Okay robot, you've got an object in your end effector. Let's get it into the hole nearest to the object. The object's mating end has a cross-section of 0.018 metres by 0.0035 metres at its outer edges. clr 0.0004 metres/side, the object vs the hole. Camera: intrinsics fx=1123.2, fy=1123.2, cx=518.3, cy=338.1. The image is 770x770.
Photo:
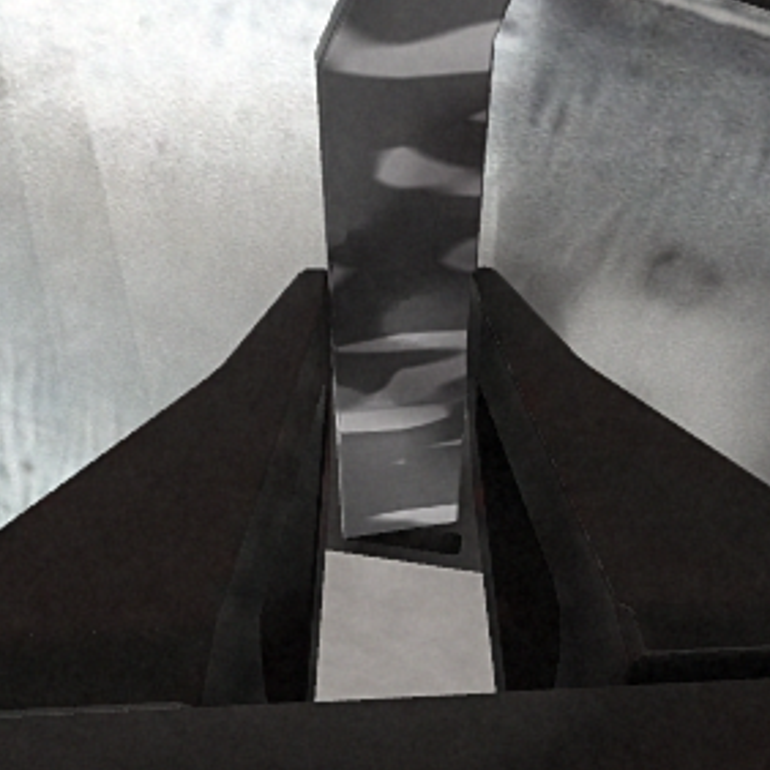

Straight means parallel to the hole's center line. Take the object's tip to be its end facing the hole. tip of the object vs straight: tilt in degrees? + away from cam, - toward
+9°
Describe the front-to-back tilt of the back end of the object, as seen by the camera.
Leaning toward the camera
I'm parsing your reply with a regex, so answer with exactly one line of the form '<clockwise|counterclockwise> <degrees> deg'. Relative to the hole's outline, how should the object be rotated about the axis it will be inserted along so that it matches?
clockwise 20 deg
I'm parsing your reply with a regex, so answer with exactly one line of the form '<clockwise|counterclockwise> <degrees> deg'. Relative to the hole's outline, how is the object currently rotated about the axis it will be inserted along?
counterclockwise 20 deg
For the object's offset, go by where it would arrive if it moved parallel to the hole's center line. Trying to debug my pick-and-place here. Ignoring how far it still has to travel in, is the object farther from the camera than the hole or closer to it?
Farther
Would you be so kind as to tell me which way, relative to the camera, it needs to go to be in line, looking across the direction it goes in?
Toward the camera
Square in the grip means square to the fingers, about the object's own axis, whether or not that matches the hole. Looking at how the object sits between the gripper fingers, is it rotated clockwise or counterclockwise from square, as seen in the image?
Counterclockwise
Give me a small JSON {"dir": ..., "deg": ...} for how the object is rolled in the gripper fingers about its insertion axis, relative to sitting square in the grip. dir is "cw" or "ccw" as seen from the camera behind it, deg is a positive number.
{"dir": "ccw", "deg": 7}
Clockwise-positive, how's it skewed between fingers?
-7°
